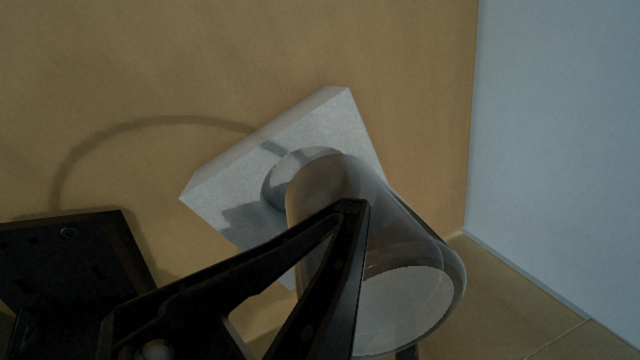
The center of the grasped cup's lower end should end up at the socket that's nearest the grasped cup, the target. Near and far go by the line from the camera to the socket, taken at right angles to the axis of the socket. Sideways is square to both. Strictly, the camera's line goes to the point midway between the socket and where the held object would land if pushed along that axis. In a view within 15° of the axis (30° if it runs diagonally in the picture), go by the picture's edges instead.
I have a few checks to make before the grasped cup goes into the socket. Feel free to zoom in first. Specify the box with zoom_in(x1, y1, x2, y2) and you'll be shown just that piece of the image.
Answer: zoom_in(190, 50, 500, 360)
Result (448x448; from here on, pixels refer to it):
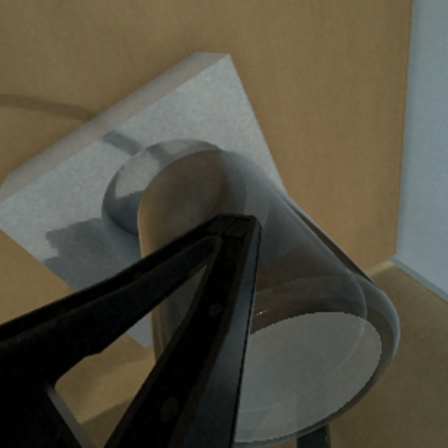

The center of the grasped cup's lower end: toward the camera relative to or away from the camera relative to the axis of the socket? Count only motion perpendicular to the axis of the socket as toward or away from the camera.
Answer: Away

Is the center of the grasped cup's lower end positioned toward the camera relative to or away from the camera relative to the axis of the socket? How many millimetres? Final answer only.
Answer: Away, 9.6 mm

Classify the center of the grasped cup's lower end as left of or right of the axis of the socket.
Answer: Right

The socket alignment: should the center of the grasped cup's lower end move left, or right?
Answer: Left

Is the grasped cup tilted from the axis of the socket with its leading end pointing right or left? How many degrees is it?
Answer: Right, 5.4 degrees

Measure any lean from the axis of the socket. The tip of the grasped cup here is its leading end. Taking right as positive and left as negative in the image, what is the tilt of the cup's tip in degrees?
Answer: 5.4°

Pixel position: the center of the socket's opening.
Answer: (178, 211)

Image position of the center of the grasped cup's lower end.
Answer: (207, 216)

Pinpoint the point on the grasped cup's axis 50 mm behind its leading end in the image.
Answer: (242, 286)

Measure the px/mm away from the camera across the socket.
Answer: 1.6

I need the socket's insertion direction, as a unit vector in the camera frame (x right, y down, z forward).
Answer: [-0.29, -0.41, 0.86]

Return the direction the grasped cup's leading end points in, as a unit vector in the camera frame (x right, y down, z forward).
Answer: [-0.19, -0.43, 0.88]

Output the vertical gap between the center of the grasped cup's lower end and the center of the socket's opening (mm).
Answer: 4.3 mm

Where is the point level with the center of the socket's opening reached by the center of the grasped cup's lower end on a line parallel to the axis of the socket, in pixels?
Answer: (205, 212)
